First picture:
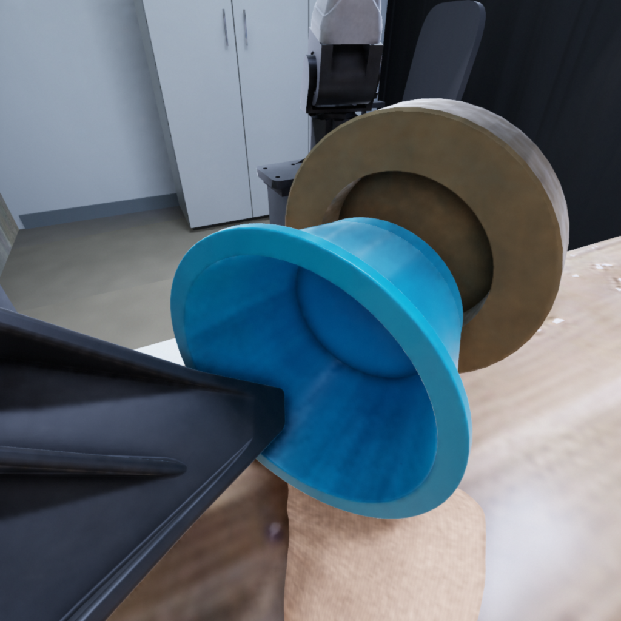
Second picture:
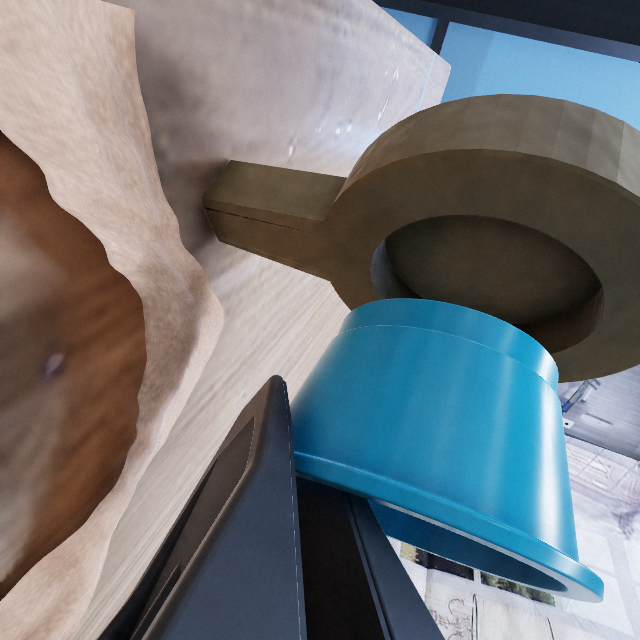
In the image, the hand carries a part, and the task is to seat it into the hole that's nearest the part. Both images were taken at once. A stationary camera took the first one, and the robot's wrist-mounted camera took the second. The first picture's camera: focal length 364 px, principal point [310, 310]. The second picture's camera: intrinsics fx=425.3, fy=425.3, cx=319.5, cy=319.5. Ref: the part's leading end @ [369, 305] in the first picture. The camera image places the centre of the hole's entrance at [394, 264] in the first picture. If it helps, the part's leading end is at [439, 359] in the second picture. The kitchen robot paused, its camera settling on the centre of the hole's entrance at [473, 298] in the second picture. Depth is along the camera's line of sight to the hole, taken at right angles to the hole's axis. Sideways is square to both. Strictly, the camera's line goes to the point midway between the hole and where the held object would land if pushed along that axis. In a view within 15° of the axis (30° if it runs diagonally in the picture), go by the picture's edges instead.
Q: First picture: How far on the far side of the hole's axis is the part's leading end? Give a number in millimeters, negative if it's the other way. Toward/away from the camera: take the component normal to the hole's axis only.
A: 2.5
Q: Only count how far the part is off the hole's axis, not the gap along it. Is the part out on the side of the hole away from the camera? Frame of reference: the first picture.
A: Yes
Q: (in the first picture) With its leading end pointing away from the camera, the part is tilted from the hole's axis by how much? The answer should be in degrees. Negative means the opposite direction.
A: 3.3
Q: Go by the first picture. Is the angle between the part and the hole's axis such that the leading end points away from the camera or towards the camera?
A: away
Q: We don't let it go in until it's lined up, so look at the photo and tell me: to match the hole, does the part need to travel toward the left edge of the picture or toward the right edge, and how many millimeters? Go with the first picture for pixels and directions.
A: Toward the left edge, 2.9 mm
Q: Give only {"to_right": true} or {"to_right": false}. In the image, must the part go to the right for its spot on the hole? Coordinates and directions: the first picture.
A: {"to_right": false}
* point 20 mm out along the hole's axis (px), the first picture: [367, 292]
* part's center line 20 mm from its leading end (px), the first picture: [337, 339]
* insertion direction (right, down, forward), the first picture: [0.56, -0.50, 0.66]
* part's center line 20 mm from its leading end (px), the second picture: [421, 431]
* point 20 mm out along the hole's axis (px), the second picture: [455, 358]
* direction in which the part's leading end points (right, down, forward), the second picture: [0.35, -0.83, 0.43]
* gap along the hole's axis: 21.1 mm
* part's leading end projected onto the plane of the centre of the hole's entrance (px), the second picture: [459, 296]
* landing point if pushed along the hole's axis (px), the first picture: [396, 274]
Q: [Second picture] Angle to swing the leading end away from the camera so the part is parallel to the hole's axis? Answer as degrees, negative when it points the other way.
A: 1.9
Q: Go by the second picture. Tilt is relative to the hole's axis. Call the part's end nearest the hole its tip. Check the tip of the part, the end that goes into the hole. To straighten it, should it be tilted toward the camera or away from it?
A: Away from it
